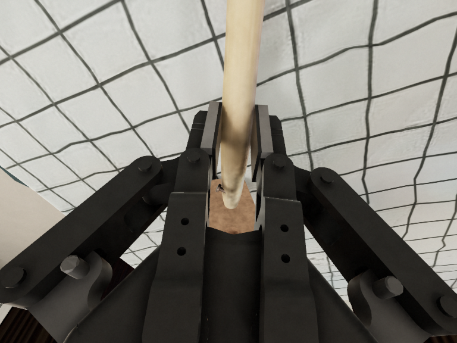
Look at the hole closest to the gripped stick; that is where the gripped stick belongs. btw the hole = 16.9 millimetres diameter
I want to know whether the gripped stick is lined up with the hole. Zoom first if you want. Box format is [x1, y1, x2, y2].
[160, 130, 290, 260]
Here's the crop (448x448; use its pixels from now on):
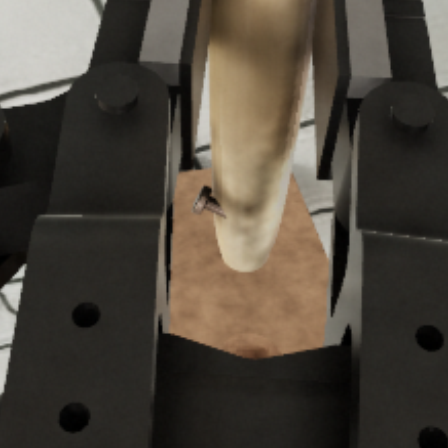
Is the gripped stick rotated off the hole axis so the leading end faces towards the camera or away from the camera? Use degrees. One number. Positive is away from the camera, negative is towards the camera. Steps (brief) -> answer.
Leading end at (244, 254)
50 mm back along its center line: (259, 63)
If it were straight, that would be at (262, 74)
The difference has a component of 11.6 px away from the camera
At about 3.5 px/mm, that's 11.6 / 3.5 = 3.3 mm
Its tail end leans asin(3.3 / 50) = 4° that way, so its leading end points towards the camera
So: -4
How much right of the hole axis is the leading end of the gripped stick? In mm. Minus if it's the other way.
-3.3
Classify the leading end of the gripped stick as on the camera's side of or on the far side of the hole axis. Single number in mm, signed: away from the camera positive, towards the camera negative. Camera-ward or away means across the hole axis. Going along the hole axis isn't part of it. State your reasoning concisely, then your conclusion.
Leading end at (244, 254), hole at (247, 363)
Gap along the axis ≈ 30.3 mm
Pushed straight in, it lands at (237, 331)
Its miss has a component of 30.7 px away from the camera
Scale that way ≈ 3.63 px/mm
Offset = 30.7 / 3.63 = 8.5 mm
So: 8.5
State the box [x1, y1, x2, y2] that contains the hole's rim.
[212, 333, 283, 396]
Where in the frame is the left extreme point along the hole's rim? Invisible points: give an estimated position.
(212, 359)
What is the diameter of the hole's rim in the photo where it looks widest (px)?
71
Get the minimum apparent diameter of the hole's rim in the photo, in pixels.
63
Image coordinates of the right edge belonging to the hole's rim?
(283, 368)
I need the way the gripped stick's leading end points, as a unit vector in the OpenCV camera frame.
[-0.04, 0.77, 0.64]
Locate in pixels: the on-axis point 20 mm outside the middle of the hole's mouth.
(253, 315)
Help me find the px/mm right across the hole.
4.2
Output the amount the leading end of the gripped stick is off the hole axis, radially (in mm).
9.1
